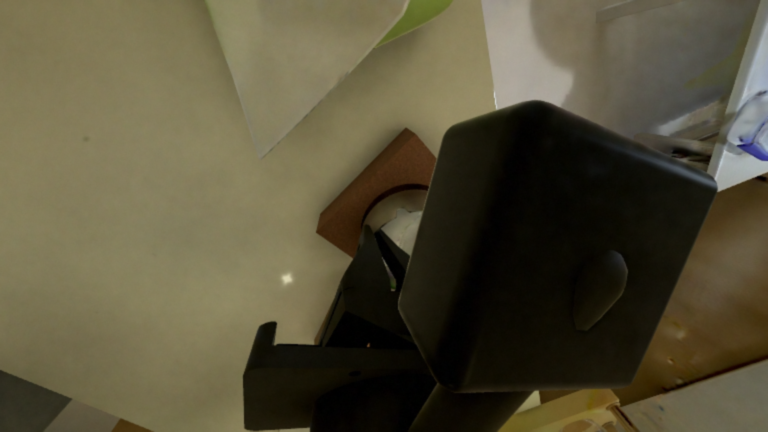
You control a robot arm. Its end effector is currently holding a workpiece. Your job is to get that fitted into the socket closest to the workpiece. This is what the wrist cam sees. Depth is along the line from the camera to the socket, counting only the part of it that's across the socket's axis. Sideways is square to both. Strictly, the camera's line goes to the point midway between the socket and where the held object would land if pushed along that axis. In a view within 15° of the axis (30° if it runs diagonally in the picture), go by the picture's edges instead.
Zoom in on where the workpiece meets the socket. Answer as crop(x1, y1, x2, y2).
crop(320, 140, 500, 320)
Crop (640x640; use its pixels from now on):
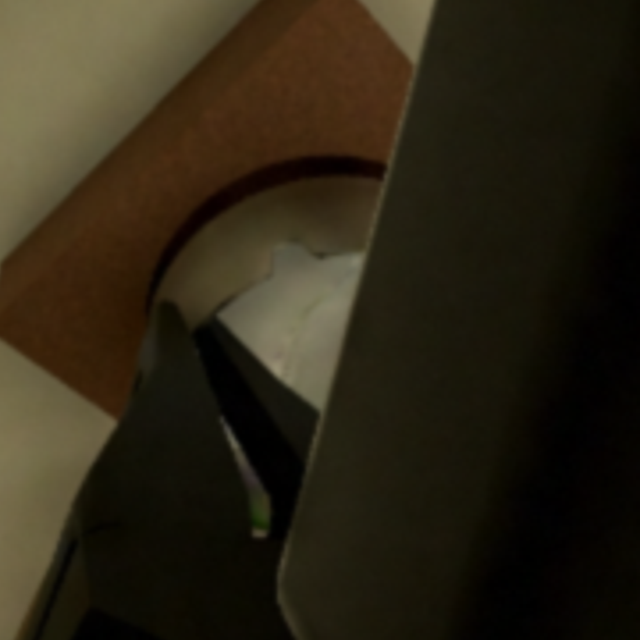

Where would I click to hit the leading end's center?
[315, 323]

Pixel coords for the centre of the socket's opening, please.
[312, 312]

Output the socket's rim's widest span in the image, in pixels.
336 px

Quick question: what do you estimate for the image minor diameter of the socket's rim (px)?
279 px

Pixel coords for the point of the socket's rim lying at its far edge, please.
[361, 429]

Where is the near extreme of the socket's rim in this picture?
[253, 170]

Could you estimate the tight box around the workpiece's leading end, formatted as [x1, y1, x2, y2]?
[147, 173, 476, 444]

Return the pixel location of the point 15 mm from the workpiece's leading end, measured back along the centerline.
[330, 363]

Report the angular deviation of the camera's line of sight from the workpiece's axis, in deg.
40°

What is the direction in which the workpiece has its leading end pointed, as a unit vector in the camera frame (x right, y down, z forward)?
[-0.14, -0.55, 0.83]

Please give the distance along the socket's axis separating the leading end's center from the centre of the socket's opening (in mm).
5.3 mm

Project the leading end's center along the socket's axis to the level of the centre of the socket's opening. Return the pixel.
[310, 312]

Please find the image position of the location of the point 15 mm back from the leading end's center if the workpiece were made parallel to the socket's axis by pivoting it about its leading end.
[329, 358]

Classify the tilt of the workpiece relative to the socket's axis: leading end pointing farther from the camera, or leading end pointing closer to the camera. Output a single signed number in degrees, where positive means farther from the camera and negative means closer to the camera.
-5

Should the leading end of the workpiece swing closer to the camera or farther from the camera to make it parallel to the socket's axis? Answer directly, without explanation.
farther

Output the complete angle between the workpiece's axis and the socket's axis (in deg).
5°
